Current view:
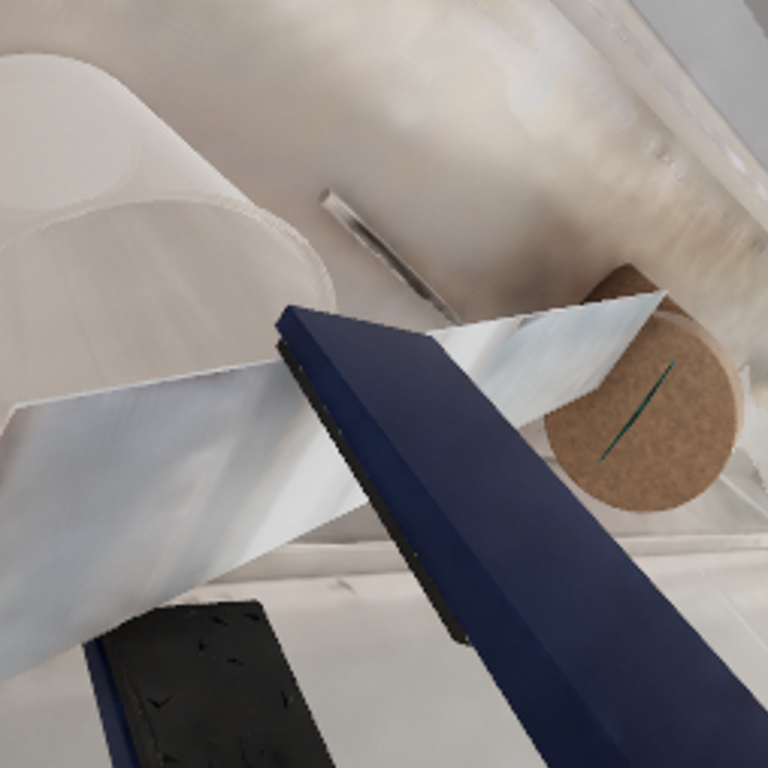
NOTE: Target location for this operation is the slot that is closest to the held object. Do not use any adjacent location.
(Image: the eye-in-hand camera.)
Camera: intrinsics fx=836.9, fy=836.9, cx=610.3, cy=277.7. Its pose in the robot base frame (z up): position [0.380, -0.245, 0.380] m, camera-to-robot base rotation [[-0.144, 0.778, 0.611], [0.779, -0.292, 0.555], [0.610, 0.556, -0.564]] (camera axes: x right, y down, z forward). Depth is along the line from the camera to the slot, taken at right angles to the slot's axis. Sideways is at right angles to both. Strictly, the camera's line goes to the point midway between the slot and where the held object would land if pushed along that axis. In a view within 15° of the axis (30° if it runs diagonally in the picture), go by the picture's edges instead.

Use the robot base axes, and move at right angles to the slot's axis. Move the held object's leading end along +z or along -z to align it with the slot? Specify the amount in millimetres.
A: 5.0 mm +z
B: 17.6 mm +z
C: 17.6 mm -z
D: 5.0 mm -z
B

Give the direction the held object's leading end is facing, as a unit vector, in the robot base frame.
[0.52, 0.76, -0.38]

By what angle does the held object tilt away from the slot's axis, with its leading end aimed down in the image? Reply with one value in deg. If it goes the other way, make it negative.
1

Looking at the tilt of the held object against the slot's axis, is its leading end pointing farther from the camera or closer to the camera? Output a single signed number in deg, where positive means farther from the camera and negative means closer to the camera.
0

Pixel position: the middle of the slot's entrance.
[636, 414]

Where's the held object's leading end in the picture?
[631, 339]

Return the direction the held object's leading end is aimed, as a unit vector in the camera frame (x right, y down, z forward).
[0.29, -0.02, 0.96]

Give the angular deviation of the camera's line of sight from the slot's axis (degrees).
18°

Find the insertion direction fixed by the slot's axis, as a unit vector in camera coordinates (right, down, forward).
[0.27, -0.04, 0.96]

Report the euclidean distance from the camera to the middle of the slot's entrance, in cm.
34.3 cm

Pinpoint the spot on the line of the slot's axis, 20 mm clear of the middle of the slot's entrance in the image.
[624, 424]

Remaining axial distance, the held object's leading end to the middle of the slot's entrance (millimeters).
Can't tell exactly from this far: roughly 0 to 22 mm. A closer look would settle it.

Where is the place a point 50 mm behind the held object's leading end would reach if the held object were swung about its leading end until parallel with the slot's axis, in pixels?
[596, 355]

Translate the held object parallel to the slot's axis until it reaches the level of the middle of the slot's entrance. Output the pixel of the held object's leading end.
[632, 339]
